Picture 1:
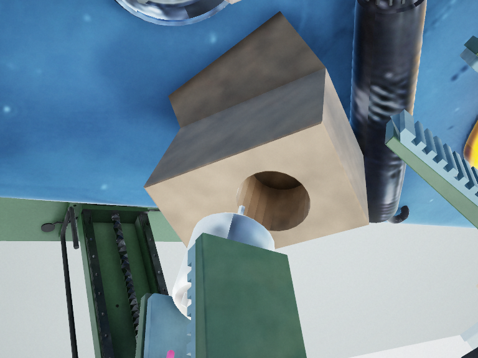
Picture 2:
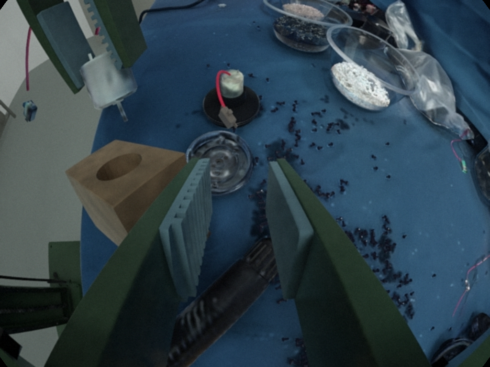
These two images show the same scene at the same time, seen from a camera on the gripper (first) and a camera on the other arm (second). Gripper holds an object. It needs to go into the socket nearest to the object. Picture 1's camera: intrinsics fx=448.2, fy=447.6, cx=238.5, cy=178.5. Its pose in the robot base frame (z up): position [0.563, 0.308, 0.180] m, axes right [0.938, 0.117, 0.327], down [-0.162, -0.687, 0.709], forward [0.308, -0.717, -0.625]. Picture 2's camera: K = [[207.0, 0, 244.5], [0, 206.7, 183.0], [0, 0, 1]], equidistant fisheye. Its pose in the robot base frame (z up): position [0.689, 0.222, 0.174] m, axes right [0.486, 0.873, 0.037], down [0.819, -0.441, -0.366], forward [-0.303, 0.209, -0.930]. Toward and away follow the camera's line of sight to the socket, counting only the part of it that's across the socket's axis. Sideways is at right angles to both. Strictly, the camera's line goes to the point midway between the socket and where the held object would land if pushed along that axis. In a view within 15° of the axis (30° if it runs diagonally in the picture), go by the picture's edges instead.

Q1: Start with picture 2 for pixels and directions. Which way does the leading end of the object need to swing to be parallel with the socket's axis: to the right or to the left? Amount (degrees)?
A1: 8 degrees left
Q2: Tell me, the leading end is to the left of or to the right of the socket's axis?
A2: Right
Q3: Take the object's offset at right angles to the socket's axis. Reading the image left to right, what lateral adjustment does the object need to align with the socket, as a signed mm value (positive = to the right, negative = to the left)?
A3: -11 mm
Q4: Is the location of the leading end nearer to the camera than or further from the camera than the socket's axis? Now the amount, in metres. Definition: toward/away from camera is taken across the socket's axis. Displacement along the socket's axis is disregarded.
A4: 0.007 m further
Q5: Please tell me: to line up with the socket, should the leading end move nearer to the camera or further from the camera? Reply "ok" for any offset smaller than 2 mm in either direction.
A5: Nearer
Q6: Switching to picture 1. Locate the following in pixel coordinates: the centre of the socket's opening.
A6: [272, 202]
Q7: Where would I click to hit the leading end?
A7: [242, 207]
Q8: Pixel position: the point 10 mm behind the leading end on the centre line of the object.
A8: [236, 231]
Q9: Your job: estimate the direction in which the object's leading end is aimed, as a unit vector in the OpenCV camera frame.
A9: [0.18, -0.66, 0.73]
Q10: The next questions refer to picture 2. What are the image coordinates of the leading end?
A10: [126, 121]
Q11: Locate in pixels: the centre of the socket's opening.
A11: [118, 165]
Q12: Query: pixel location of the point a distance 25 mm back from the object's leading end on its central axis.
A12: [108, 77]
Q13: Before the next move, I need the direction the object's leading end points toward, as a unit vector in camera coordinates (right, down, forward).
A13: [0.17, 0.75, 0.64]
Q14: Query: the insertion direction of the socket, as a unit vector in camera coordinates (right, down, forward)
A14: [0.05, 0.81, 0.59]
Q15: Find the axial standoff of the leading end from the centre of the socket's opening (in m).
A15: 0.019
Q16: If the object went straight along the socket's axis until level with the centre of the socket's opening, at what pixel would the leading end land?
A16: [135, 153]
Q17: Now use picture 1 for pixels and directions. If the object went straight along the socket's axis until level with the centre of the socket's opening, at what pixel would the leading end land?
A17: [251, 174]
